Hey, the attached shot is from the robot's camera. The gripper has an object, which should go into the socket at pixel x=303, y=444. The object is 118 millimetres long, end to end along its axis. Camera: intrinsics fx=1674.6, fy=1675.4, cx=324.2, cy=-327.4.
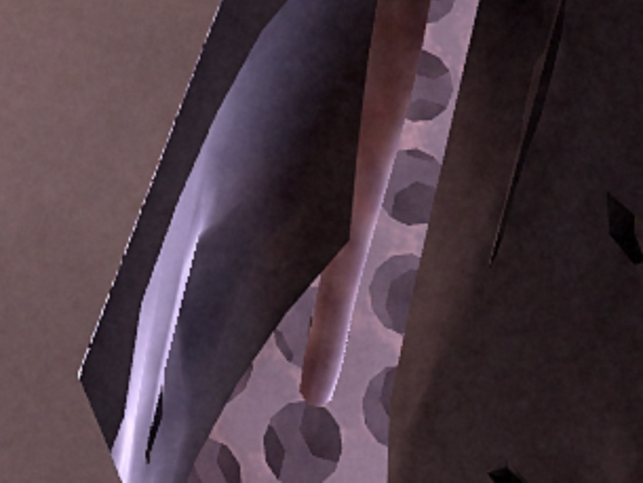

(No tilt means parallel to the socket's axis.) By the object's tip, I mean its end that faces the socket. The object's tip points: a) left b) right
b

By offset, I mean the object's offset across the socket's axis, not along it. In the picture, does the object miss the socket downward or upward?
It misses upward in the picture.

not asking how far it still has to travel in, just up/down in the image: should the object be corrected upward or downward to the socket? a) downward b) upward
a

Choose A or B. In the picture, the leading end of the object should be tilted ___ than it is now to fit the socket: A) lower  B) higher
B

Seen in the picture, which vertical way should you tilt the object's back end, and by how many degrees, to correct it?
Down, 7°

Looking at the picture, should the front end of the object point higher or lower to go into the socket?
higher
